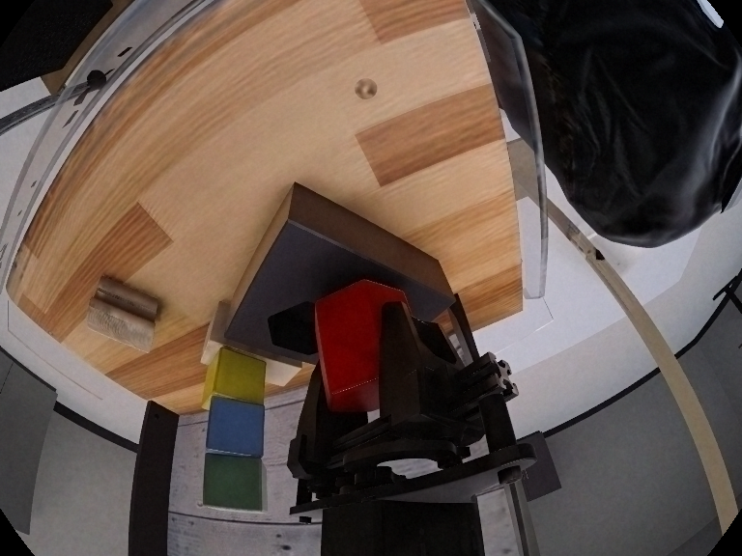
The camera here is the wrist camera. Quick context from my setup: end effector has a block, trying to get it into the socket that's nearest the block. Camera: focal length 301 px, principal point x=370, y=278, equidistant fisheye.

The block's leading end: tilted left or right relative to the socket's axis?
left

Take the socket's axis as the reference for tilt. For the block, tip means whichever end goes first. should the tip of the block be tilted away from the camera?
yes

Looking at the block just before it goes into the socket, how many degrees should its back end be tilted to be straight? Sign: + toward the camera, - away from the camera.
+6°

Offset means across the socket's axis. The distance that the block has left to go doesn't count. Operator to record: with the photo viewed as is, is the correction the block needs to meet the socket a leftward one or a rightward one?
Leftward

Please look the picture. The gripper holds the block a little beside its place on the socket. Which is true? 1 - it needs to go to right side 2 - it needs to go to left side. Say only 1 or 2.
2

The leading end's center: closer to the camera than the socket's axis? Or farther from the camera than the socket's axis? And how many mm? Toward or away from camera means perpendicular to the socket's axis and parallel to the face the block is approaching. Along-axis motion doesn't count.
closer, 21.9 mm

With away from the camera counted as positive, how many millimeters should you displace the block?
21.9 mm
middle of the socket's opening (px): x=308, y=331
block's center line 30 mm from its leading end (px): x=375, y=372
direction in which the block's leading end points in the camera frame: [-0.24, -0.74, 0.63]
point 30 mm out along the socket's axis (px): x=308, y=384
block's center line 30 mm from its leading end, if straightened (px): x=366, y=370
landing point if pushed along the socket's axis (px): x=356, y=299
